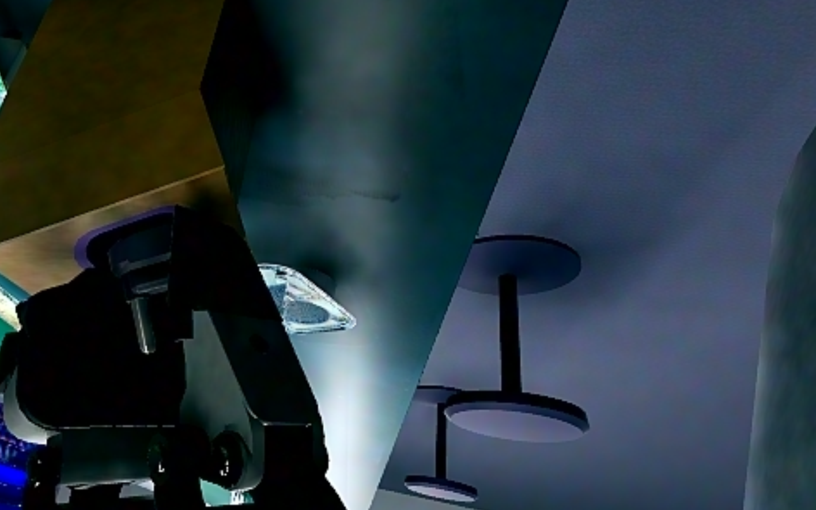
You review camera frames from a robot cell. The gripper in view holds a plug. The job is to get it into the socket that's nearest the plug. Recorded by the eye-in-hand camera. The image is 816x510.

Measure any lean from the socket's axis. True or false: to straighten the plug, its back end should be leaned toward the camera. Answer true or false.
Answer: true

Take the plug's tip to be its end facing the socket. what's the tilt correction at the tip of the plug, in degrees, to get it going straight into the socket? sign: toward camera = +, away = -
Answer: -13°

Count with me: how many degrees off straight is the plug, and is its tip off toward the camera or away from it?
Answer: 13 degrees, toward the camera.

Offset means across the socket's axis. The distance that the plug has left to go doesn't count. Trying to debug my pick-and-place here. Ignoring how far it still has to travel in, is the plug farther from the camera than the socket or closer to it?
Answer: Closer

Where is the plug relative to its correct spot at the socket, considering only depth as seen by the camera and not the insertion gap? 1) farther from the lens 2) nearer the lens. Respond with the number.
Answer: 2

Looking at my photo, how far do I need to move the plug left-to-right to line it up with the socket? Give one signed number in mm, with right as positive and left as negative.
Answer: -5 mm

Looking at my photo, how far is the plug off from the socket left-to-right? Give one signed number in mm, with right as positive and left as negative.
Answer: +5 mm

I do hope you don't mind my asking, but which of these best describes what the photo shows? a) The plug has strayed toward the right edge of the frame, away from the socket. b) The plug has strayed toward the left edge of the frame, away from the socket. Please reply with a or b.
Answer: a
